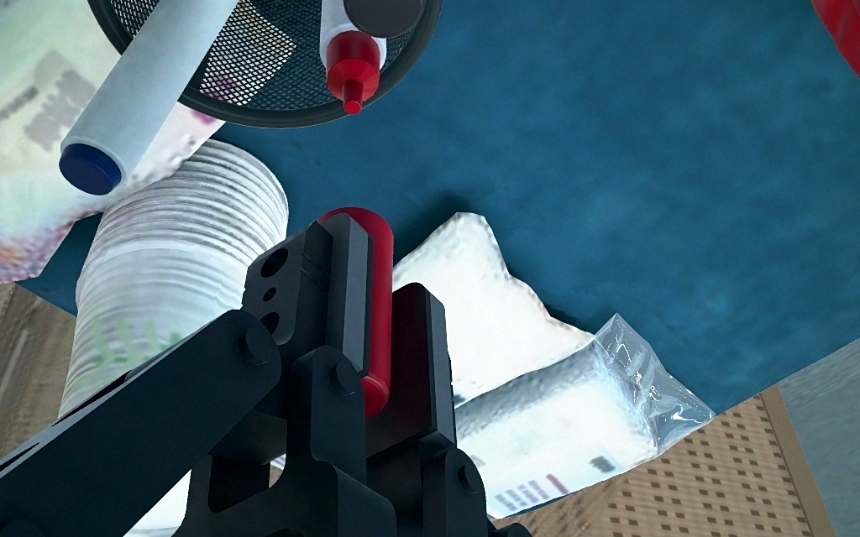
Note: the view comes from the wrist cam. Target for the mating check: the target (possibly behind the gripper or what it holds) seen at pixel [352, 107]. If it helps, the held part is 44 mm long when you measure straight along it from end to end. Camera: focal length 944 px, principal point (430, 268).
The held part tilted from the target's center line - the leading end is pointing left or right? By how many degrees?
Left, 1°
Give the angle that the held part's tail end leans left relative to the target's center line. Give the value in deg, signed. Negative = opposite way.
-1
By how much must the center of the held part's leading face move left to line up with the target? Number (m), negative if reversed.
0.001
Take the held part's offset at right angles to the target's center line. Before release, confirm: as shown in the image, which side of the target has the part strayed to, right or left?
Right
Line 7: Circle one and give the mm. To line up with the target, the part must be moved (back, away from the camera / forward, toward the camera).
Forward, toward the camera, 11 mm
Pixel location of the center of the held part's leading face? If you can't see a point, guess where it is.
(351, 239)
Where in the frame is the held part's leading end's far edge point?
(350, 270)
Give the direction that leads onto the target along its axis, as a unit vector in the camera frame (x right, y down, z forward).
[-0.03, -0.68, 0.74]
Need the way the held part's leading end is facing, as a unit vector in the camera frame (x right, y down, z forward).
[-0.05, -0.67, 0.74]
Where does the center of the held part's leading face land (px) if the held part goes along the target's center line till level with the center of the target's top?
(355, 147)
